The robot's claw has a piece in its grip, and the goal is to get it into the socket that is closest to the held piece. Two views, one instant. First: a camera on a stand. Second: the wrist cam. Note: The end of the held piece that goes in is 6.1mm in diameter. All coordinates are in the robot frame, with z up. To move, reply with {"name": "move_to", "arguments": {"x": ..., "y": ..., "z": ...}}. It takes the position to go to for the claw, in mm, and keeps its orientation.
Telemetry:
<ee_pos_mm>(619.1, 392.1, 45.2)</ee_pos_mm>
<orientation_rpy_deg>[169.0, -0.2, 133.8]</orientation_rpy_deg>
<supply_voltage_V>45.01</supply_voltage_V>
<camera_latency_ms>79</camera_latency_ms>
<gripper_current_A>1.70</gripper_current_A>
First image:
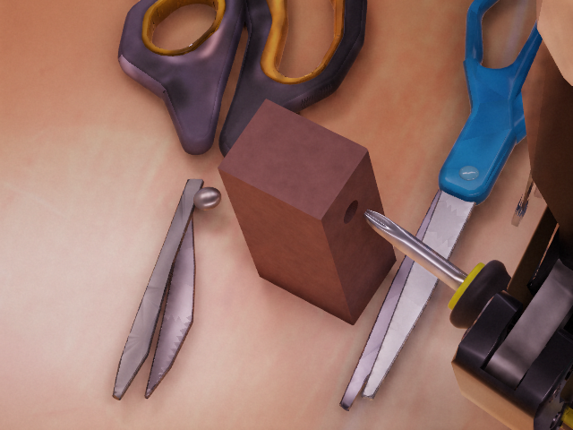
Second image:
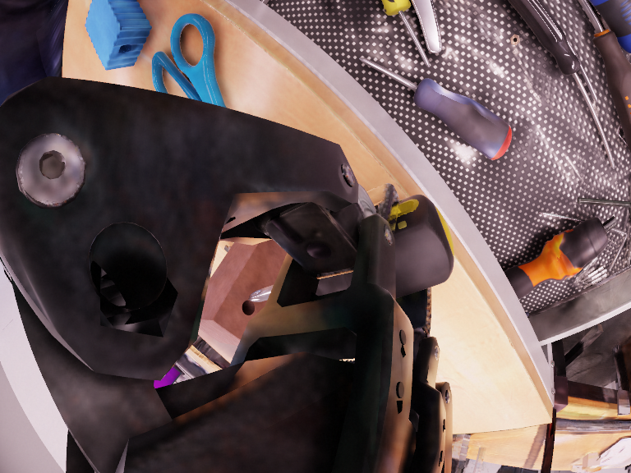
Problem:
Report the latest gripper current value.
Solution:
1.70 A
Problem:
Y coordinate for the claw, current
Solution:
392.1
